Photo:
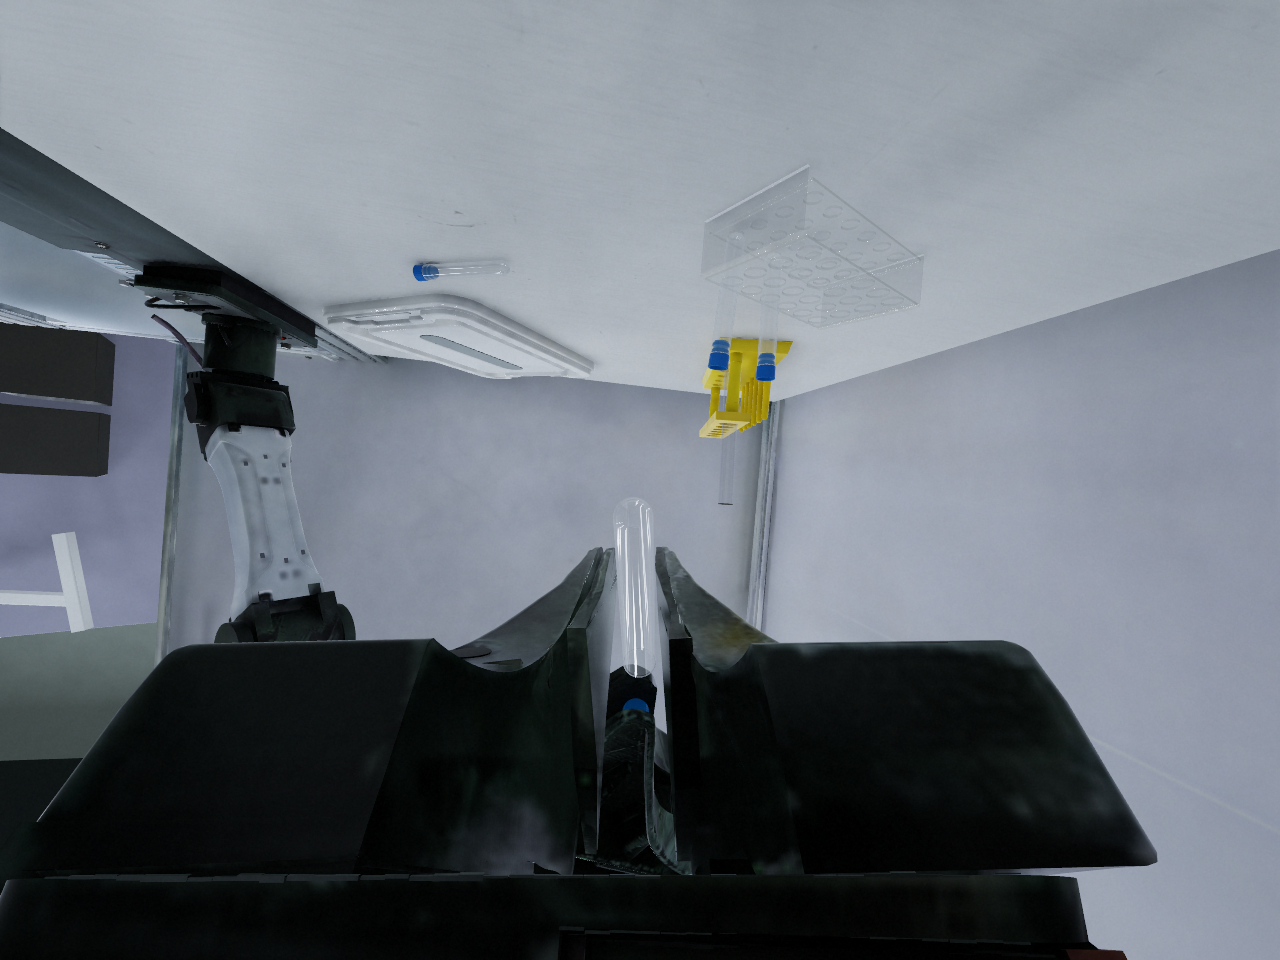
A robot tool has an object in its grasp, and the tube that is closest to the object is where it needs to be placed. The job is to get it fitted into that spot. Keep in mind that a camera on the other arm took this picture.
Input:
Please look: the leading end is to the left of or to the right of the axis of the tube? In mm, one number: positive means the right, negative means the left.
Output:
-2.4

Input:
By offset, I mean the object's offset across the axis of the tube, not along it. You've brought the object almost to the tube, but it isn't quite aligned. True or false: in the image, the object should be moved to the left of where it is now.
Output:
False

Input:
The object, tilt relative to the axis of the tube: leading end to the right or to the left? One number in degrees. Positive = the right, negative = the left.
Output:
0.0

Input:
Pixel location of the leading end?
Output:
(635, 709)

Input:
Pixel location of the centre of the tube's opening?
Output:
(639, 662)

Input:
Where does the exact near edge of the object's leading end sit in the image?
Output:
(636, 722)

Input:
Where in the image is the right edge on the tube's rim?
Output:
(654, 661)

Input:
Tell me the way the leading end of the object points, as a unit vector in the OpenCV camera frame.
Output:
[-0.02, -0.81, -0.59]

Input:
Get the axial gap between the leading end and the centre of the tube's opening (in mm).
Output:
33.3

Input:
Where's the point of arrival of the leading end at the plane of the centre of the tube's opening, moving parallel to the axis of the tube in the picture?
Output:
(632, 663)

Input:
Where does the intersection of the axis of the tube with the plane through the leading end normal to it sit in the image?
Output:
(641, 708)
